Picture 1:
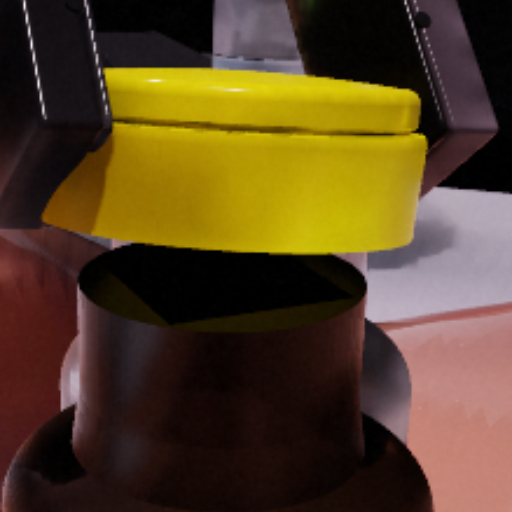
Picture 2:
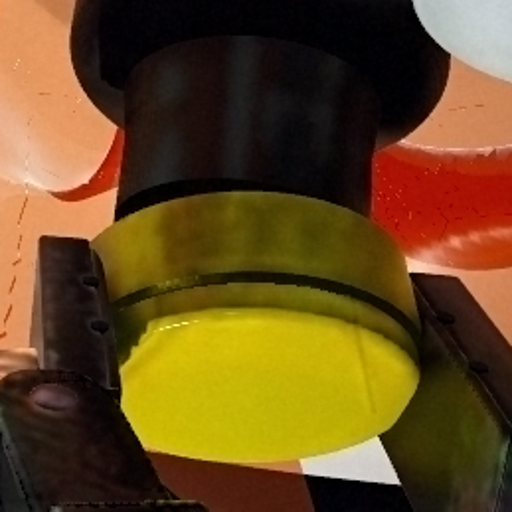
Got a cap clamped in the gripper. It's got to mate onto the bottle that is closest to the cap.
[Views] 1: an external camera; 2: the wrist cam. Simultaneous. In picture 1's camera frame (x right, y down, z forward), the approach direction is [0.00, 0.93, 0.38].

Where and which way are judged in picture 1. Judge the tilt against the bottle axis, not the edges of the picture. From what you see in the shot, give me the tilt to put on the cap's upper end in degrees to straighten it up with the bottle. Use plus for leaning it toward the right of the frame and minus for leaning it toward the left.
-2°
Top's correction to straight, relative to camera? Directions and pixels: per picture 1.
10° toward the camera.
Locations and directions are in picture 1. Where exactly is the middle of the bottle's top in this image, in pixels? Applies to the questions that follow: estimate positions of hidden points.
x=221, y=278
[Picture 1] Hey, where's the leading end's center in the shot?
x=223, y=223
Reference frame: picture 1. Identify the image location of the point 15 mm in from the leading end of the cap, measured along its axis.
x=233, y=81
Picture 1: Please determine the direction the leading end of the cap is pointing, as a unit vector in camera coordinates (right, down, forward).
[-0.05, 0.98, 0.21]
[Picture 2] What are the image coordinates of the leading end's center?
x=236, y=282
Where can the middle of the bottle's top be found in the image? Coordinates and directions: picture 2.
x=239, y=238
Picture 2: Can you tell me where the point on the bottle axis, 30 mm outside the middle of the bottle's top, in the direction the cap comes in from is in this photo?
x=220, y=477
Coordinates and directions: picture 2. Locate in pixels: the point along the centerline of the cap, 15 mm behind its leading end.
x=246, y=396
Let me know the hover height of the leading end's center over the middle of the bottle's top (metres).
0.0061 m
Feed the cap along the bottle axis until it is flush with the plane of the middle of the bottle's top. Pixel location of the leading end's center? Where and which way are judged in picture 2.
x=240, y=238
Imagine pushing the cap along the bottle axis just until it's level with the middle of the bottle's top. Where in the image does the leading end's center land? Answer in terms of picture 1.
x=221, y=277
